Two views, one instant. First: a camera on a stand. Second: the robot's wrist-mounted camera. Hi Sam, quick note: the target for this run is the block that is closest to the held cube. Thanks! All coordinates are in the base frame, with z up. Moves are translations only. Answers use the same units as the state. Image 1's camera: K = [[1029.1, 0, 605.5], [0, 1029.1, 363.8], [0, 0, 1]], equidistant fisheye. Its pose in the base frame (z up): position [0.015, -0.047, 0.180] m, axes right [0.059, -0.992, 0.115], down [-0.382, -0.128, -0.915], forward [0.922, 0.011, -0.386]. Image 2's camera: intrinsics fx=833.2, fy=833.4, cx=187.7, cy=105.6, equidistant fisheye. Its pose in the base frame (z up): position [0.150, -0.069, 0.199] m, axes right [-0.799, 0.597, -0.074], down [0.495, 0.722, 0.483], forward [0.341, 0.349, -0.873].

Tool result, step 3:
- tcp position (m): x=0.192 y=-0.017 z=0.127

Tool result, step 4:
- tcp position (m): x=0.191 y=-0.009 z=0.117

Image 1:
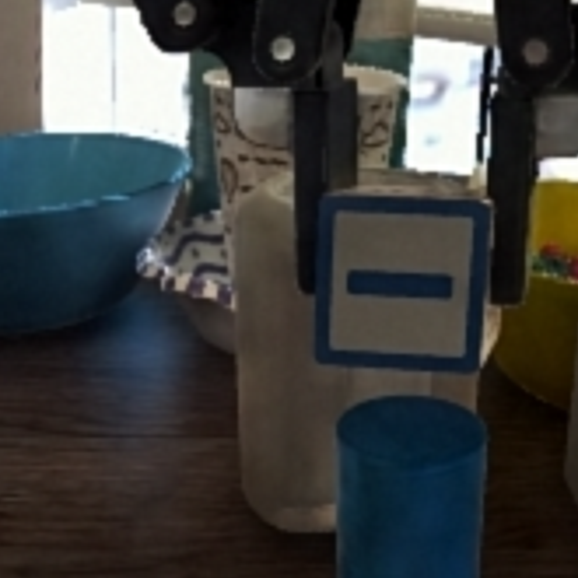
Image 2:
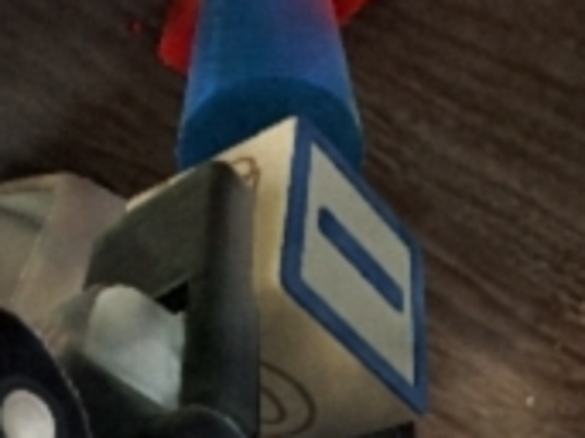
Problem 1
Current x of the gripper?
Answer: 0.191

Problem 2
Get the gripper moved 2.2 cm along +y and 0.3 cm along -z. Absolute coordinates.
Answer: x=0.191 y=0.013 z=0.114
